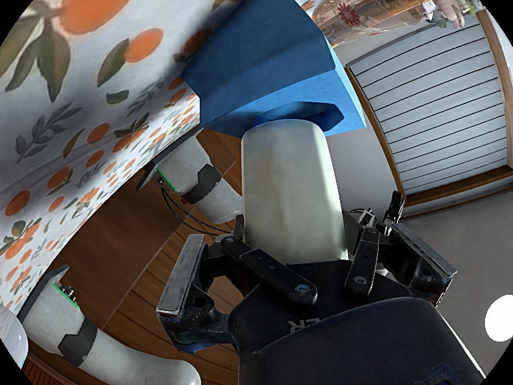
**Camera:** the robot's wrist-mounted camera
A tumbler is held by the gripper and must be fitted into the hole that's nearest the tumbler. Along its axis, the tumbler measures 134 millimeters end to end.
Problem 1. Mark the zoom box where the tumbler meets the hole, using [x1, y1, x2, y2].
[160, 100, 380, 320]
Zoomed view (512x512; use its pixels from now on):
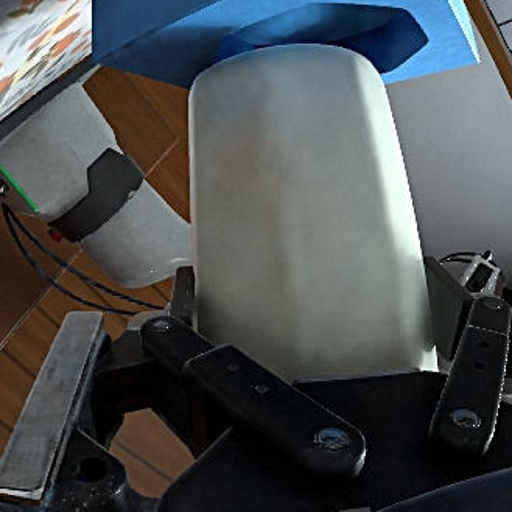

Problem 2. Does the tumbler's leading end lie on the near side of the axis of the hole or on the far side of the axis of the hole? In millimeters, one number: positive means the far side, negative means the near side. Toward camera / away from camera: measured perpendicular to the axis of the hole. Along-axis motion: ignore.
12

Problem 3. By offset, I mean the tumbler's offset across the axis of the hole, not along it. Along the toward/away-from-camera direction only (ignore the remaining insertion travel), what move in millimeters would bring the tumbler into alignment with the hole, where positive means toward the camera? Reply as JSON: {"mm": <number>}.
{"mm": 12}

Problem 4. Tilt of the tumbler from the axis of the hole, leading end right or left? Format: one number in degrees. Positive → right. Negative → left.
0

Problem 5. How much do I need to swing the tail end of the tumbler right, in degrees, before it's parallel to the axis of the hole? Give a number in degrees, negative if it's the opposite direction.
0

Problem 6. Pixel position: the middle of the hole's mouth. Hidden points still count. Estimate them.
(321, 54)

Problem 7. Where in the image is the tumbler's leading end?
(281, 78)

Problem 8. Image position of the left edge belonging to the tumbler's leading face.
(193, 93)

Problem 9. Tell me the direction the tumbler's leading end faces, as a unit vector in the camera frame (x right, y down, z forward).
[-0.10, -0.99, 0.07]

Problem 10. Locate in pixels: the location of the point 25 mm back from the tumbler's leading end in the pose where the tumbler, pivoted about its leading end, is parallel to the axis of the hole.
(290, 147)

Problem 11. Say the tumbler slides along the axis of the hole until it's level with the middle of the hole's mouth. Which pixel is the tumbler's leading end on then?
(280, 71)

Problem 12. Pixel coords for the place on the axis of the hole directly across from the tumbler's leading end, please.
(322, 61)
